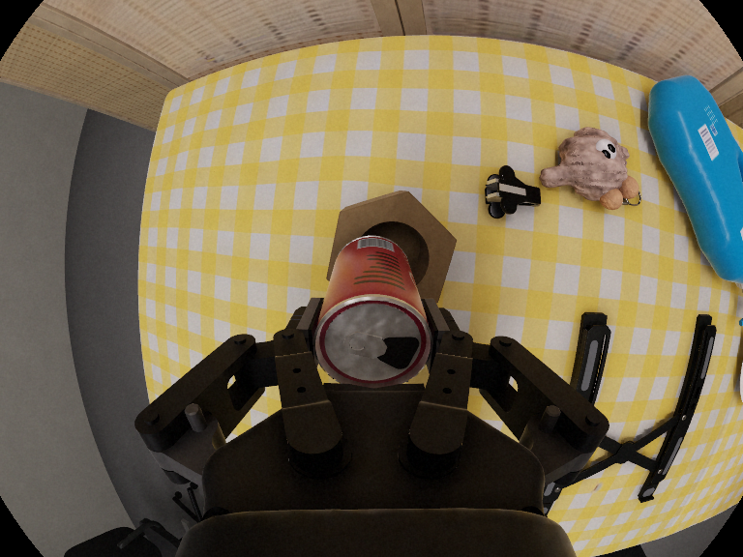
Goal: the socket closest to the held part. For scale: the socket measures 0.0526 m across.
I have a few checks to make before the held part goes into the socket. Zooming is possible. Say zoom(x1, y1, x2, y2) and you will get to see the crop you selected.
zoom(220, 150, 460, 390)
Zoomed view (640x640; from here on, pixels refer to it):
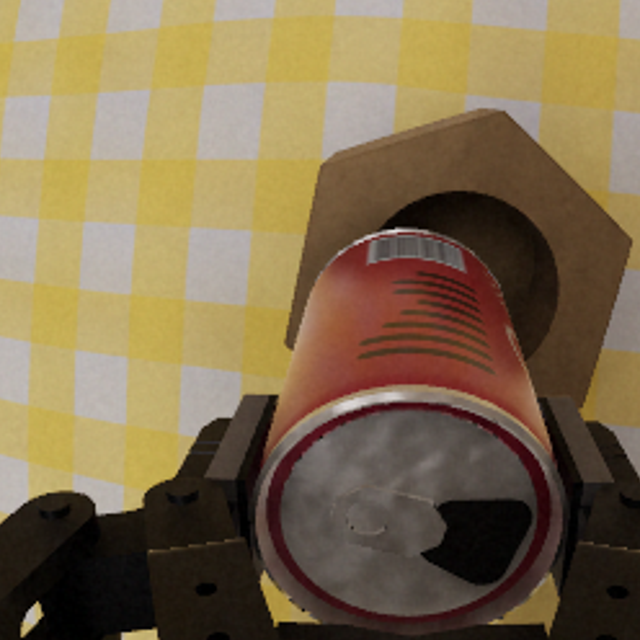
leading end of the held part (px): (406, 323)
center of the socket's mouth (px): (458, 292)
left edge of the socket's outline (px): (356, 292)
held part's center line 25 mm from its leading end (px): (406, 366)
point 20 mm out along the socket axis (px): (465, 312)
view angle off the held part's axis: 23°
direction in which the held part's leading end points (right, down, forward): [0.00, -0.41, 0.91]
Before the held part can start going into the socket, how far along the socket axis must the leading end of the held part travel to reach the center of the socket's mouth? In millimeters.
Can't tell exactly when looking along the axis: about 0 to 13 mm. A look from the side would settle it.
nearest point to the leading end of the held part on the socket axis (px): (460, 298)
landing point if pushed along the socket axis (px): (405, 316)
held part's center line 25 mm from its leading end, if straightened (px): (407, 354)
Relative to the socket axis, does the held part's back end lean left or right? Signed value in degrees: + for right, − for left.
0
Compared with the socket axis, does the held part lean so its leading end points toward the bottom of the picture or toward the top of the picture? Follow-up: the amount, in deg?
7° up
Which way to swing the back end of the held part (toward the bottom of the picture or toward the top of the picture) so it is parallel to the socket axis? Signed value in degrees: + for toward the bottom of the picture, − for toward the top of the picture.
-7
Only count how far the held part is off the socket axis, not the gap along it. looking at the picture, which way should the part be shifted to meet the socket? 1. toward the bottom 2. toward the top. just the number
2
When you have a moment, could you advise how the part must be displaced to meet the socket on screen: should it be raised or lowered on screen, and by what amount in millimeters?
Raised, 6.4 mm
